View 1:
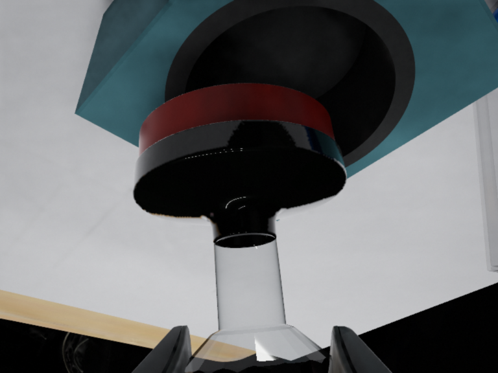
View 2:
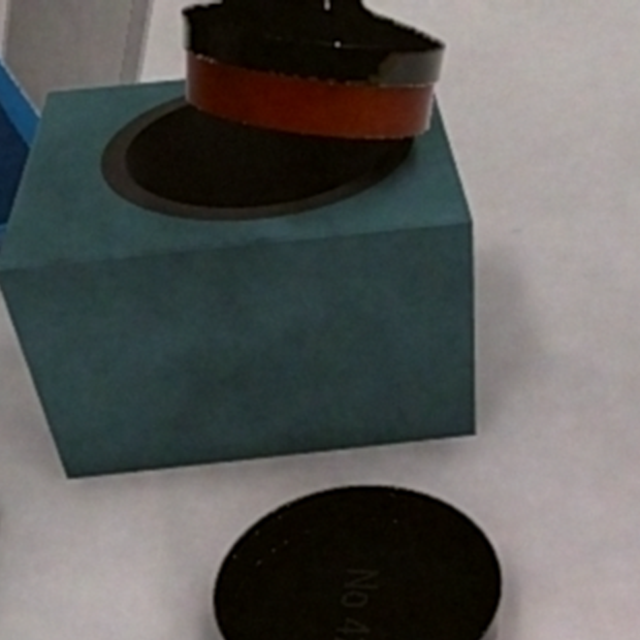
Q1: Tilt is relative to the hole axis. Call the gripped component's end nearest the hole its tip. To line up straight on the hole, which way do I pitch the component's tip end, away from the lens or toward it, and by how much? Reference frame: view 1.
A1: Away from the lens, 17.8°
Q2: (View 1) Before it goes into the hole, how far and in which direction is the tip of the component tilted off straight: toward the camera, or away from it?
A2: 17.8° toward the camera
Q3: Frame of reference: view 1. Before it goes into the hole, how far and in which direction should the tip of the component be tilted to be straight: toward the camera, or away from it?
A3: 17.8° away from the camera
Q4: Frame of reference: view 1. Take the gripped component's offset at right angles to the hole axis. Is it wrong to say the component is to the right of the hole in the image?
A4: Yes
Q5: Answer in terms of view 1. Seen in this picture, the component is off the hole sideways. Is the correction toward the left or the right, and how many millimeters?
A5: Toward the right, 15.4 mm
